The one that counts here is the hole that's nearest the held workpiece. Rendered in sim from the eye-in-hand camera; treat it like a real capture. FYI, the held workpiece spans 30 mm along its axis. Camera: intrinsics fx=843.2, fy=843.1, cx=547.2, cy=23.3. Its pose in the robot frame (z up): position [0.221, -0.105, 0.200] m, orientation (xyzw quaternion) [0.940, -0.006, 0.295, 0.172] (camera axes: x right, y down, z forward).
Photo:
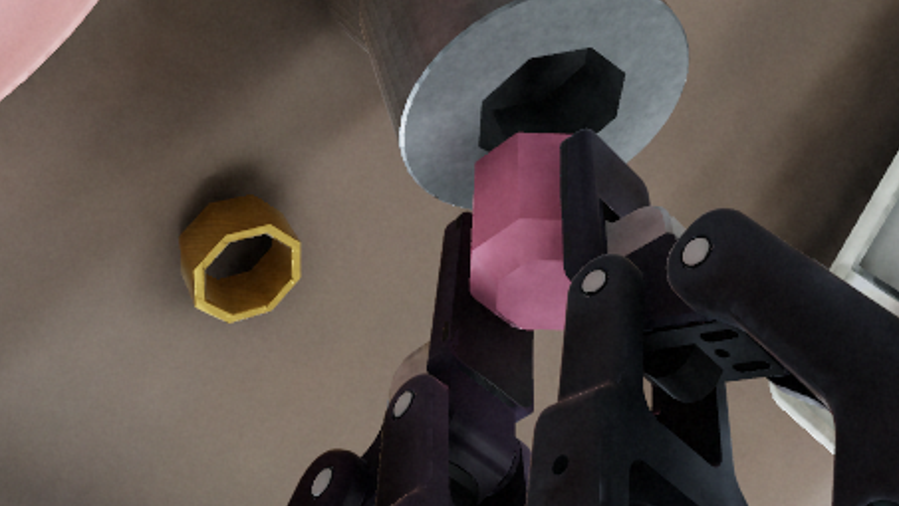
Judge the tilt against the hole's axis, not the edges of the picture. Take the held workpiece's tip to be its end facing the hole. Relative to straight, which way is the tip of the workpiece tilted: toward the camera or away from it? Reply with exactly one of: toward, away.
away
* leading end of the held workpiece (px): [540, 185]
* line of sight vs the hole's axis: 50.7°
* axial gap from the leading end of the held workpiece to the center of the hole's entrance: 7.3 mm

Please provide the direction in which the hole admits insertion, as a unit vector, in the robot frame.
[0.16, 0.32, -0.93]
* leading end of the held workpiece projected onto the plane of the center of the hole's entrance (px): [528, 159]
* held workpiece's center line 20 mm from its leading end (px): [544, 255]
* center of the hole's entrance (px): [552, 109]

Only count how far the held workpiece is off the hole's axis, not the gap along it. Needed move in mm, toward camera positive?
11.6 mm

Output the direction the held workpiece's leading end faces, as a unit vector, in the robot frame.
[0.49, 0.19, -0.85]

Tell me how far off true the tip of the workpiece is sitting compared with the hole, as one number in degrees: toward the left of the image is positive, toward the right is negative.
-13.9°

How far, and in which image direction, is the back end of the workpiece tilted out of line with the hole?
13.9° to the left
